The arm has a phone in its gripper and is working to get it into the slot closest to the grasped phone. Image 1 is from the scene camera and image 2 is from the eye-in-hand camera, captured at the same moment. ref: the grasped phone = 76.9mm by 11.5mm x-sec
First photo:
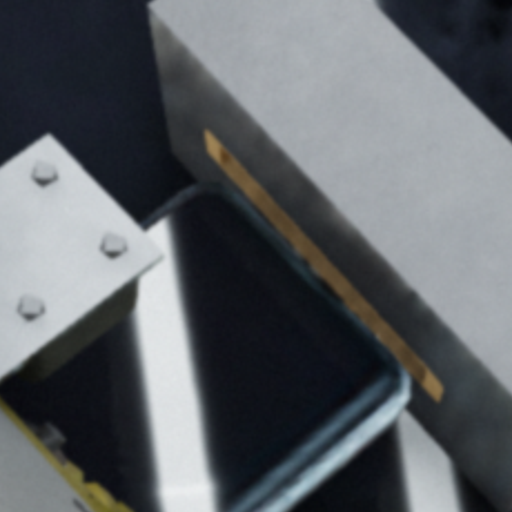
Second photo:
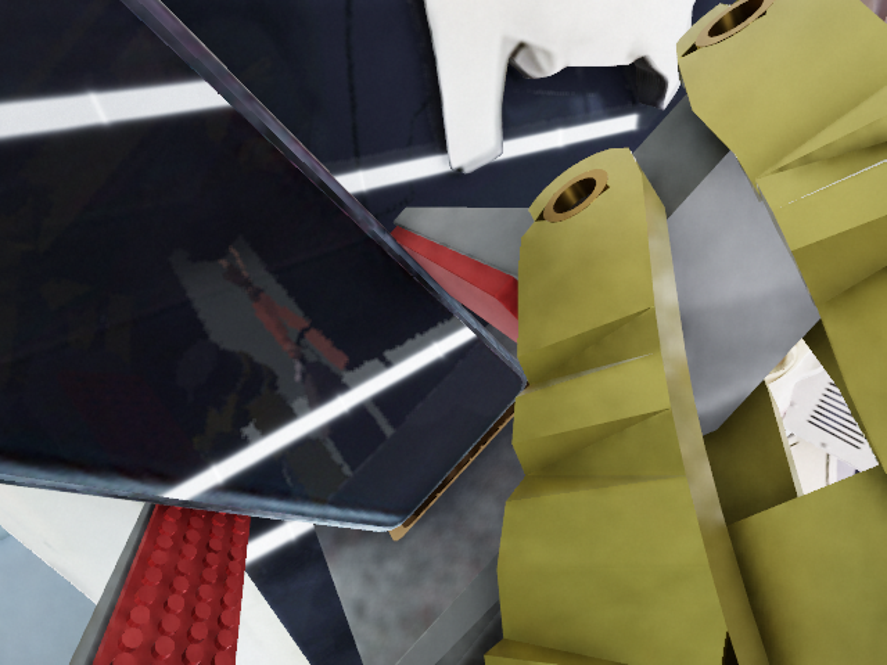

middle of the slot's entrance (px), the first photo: (320, 263)
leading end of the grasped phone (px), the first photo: (314, 282)
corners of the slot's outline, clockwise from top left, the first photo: (219, 143), (427, 369), (422, 385), (221, 165)
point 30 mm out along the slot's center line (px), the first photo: (226, 337)
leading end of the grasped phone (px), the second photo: (457, 447)
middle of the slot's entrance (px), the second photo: (467, 443)
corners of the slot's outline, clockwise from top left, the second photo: (525, 361), (546, 377), (405, 531), (391, 506)
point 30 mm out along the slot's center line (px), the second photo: (423, 412)
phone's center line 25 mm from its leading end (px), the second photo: (422, 431)
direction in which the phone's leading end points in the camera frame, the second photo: [0.48, 0.42, 0.77]
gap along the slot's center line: 4.6 mm
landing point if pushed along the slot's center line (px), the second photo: (463, 451)
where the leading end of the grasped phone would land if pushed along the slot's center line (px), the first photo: (328, 270)
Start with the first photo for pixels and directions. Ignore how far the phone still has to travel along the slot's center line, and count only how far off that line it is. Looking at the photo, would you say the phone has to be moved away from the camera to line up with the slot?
Yes
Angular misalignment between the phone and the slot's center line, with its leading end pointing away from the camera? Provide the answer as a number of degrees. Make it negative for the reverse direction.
8
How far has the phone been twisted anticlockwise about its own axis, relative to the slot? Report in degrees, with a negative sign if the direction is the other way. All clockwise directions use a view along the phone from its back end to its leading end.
-1
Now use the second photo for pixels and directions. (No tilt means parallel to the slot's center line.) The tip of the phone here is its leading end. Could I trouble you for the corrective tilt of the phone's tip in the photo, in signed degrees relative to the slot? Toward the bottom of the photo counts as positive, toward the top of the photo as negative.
+4°
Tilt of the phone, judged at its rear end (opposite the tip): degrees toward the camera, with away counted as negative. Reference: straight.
7°
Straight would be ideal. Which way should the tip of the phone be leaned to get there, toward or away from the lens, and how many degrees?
Toward the lens, 7°
